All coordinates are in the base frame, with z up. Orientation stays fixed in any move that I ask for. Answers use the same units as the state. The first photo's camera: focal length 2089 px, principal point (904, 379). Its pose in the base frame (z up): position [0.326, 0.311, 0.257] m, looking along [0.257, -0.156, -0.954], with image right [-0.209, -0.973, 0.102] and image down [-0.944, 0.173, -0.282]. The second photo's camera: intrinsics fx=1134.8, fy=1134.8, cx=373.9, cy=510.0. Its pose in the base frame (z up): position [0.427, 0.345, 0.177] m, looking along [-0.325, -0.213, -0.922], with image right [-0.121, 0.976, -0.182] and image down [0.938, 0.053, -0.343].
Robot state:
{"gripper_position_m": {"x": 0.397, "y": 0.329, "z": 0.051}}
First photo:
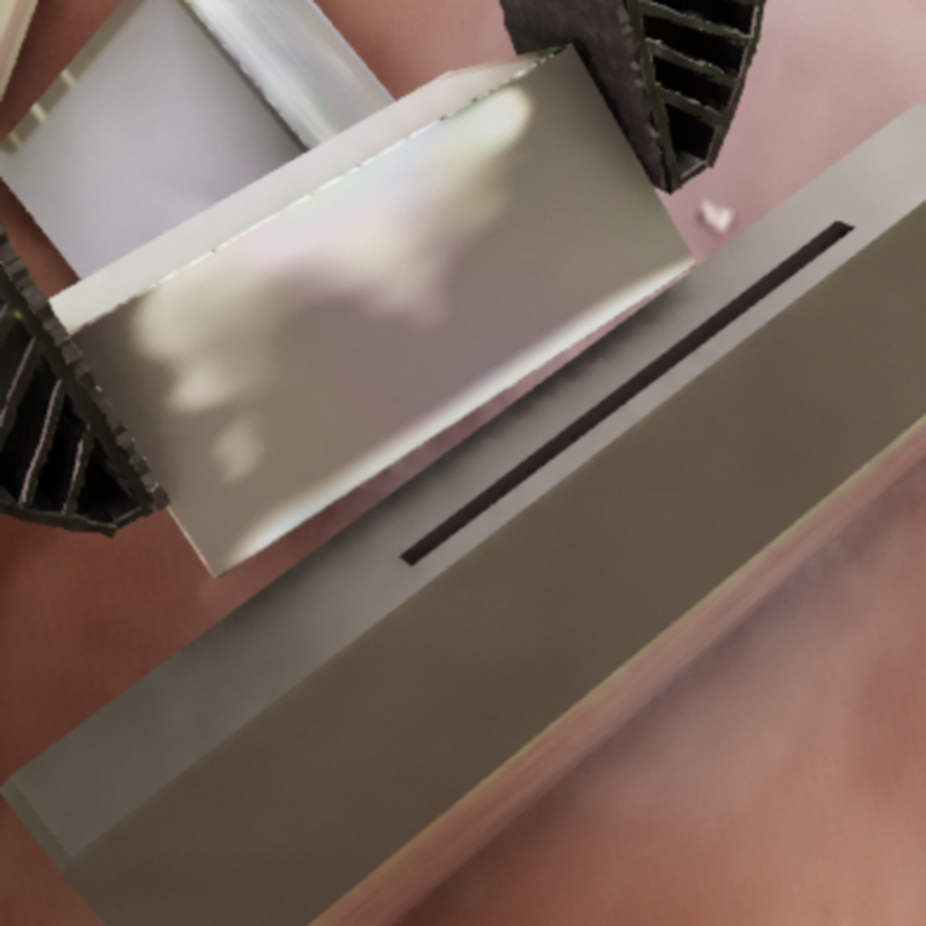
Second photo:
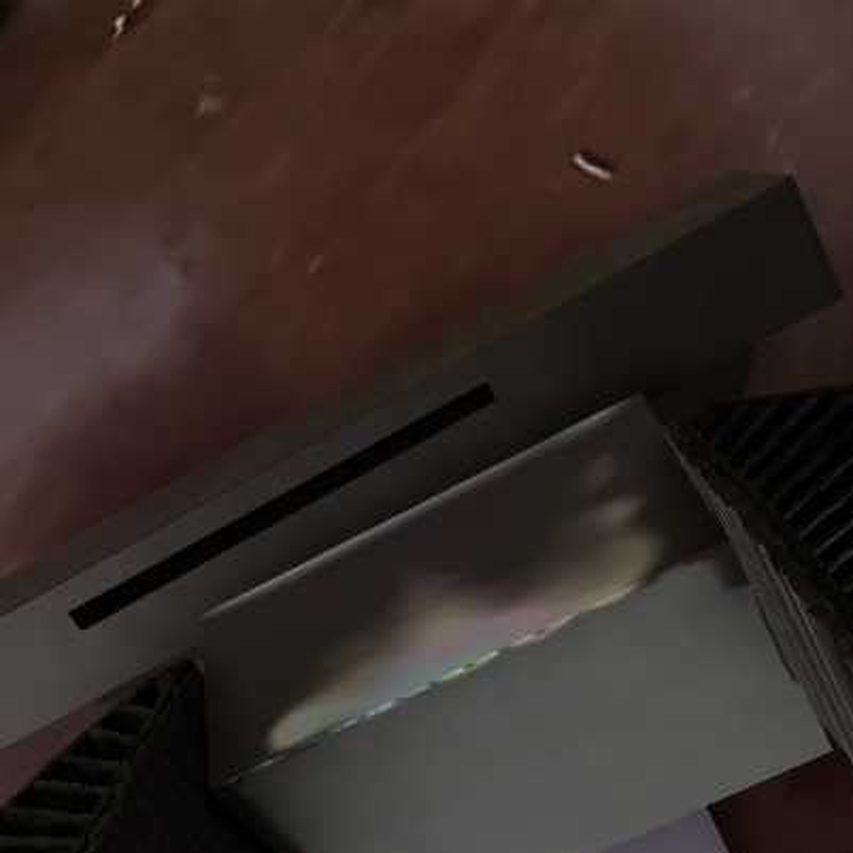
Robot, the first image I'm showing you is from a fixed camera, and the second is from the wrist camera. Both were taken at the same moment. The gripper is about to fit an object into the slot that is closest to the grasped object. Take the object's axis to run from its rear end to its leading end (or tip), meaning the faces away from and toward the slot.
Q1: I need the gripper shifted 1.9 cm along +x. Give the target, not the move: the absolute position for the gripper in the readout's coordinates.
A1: {"x": 0.416, "y": 0.329, "z": 0.051}
